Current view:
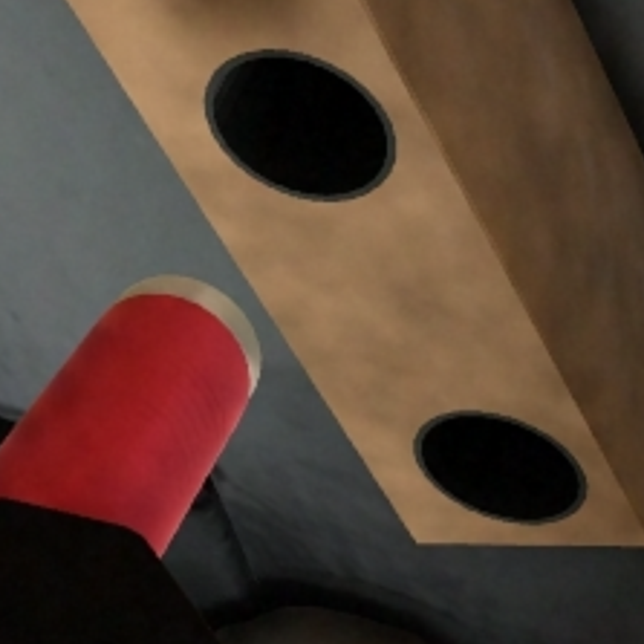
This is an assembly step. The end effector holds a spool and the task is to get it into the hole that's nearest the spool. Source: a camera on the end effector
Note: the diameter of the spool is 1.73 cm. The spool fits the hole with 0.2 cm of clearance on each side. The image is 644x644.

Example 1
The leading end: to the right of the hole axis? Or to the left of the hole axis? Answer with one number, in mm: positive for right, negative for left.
-1
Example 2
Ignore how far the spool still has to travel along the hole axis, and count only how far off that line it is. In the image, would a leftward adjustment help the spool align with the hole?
No
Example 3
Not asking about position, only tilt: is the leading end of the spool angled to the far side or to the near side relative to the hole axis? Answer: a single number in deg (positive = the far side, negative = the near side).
21
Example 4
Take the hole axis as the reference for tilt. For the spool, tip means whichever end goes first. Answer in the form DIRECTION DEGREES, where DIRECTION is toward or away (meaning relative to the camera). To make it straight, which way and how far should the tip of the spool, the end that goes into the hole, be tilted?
toward 21
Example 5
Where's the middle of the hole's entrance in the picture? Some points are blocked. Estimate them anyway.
(298,128)
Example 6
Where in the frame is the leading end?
(183,346)
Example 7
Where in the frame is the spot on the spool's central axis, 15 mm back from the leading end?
(134,420)
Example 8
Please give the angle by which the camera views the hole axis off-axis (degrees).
47
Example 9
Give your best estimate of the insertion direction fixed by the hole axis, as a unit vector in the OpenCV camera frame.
[0.37, -0.67, 0.64]
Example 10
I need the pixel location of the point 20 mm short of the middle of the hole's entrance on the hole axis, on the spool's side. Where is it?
(238,249)
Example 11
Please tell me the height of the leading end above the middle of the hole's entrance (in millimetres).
35
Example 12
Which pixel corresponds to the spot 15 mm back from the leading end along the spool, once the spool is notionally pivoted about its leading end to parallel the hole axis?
(127,459)
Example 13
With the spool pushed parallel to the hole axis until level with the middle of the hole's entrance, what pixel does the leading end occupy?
(293,125)
